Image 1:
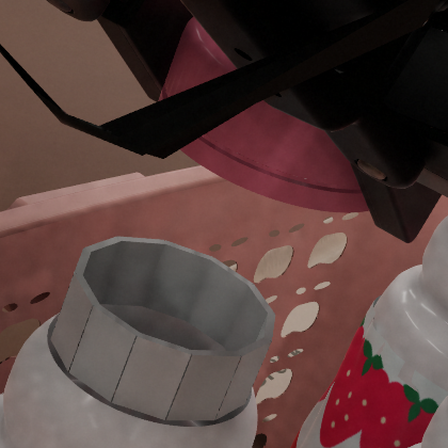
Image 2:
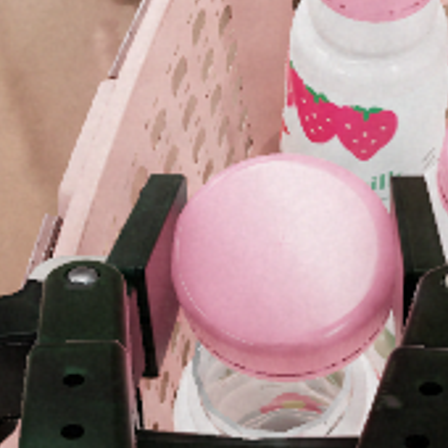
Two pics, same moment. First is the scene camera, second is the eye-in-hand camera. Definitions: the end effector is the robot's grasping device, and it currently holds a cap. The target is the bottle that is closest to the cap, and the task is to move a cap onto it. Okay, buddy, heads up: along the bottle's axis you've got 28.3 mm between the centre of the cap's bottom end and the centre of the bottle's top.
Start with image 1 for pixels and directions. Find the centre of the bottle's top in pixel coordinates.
(177, 293)
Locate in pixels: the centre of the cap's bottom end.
(276, 147)
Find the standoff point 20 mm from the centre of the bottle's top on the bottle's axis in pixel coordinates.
(217, 190)
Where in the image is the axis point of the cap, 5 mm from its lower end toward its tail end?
(286, 120)
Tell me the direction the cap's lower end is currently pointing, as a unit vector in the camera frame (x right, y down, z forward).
[-0.37, 0.84, 0.39]
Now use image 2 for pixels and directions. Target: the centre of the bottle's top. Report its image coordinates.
(272, 362)
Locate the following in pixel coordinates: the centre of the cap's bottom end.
(287, 281)
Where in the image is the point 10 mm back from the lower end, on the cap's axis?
(284, 259)
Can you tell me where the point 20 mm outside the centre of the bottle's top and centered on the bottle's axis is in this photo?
(267, 332)
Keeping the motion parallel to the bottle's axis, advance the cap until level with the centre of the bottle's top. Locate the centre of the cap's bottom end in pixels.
(291, 330)
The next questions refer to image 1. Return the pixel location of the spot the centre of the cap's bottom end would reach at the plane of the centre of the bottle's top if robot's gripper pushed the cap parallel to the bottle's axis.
(219, 292)
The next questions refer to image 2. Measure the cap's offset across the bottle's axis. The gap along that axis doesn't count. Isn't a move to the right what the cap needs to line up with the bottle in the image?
No
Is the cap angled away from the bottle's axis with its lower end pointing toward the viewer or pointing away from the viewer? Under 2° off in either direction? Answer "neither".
neither
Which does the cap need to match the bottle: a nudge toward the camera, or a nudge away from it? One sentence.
It needs a nudge toward the camera.
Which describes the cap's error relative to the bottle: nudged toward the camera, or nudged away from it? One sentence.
It's nudged away from the camera.
